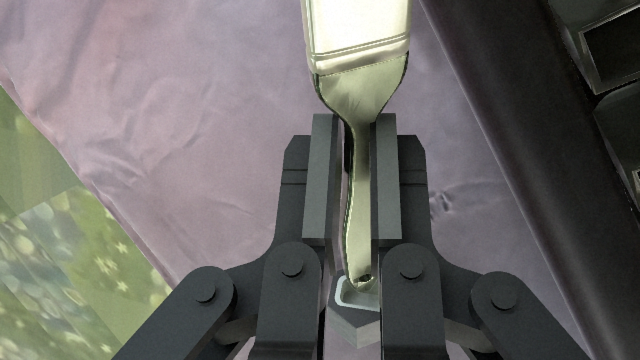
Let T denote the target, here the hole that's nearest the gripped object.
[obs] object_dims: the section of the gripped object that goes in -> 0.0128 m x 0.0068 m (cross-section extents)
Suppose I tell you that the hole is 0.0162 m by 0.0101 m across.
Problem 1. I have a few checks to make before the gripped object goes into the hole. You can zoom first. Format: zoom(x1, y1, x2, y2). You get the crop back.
zoom(310, 200, 440, 330)
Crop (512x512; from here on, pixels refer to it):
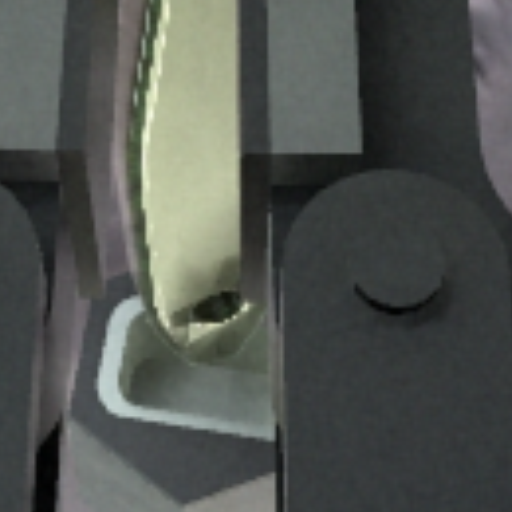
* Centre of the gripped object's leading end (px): (206, 336)
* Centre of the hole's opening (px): (205, 366)
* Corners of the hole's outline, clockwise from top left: (131, 306), (296, 331), (282, 429), (113, 402)
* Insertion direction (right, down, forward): [0.07, 0.57, 0.82]
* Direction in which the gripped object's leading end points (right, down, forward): [0.07, 0.64, 0.77]
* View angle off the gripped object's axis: 29 deg
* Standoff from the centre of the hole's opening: 2 mm
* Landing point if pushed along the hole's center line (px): (207, 347)
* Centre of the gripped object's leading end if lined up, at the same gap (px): (205, 356)
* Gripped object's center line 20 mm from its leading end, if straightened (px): (205, 242)
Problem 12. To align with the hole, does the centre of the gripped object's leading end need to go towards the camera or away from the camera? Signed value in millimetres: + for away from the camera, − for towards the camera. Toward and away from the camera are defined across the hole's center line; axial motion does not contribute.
-2
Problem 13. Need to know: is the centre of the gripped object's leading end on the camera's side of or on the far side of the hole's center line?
Far side
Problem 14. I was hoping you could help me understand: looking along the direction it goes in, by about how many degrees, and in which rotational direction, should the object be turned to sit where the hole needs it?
28° clockwise
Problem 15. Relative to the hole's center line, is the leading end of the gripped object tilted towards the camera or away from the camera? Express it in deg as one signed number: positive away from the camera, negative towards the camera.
-5
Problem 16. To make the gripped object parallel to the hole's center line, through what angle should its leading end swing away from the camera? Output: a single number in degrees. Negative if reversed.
+5
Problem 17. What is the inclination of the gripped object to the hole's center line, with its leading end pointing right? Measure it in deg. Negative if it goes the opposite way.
0
